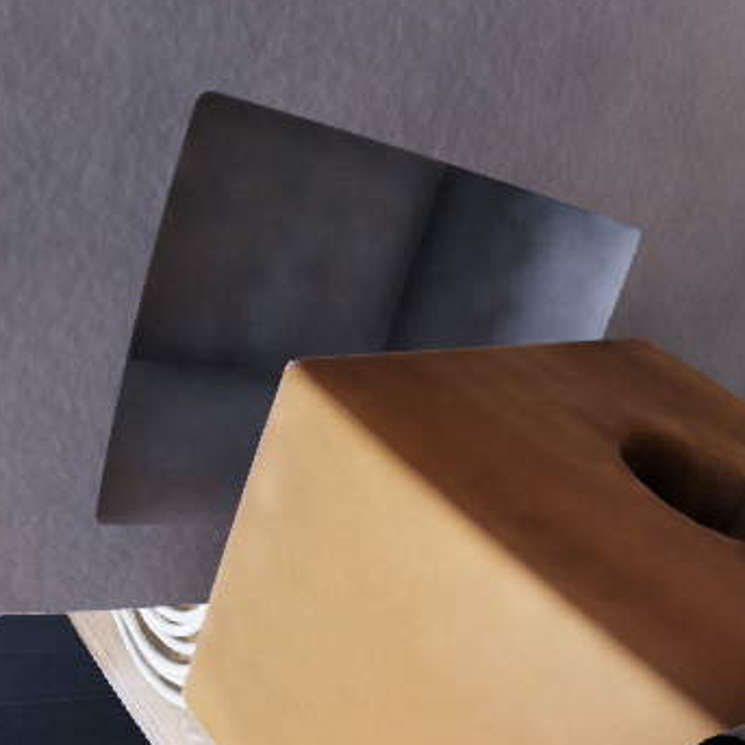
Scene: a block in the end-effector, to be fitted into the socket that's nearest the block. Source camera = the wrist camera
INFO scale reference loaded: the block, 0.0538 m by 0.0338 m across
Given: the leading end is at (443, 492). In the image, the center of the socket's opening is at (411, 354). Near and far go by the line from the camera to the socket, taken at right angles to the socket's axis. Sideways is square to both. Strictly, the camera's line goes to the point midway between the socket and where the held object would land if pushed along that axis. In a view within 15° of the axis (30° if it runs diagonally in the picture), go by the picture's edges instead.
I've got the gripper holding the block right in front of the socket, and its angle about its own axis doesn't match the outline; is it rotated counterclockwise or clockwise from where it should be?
It's rotated 3° counterclockwise from where it should be.
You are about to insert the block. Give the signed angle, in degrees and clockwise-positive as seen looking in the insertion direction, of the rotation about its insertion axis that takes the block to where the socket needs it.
+3°
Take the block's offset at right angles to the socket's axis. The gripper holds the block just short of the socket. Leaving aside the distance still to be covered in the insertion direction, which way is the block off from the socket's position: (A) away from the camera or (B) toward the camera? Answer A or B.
A
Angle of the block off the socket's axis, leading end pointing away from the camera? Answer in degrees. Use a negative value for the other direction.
-13
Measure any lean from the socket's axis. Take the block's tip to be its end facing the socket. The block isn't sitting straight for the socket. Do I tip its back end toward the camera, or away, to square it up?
Toward
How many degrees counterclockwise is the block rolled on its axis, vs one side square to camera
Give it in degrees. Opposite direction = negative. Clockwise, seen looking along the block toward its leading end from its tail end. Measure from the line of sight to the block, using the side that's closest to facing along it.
+33
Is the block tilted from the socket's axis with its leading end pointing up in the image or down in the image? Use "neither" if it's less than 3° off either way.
neither
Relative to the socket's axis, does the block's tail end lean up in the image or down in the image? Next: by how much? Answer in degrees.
down, 2°
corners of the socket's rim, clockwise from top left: (200, 87), (643, 230), (534, 505), (93, 524)
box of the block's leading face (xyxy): [171, 333, 643, 691]
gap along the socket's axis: 9 mm
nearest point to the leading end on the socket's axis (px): (469, 394)
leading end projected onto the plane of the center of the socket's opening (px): (390, 447)
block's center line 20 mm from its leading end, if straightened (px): (591, 612)
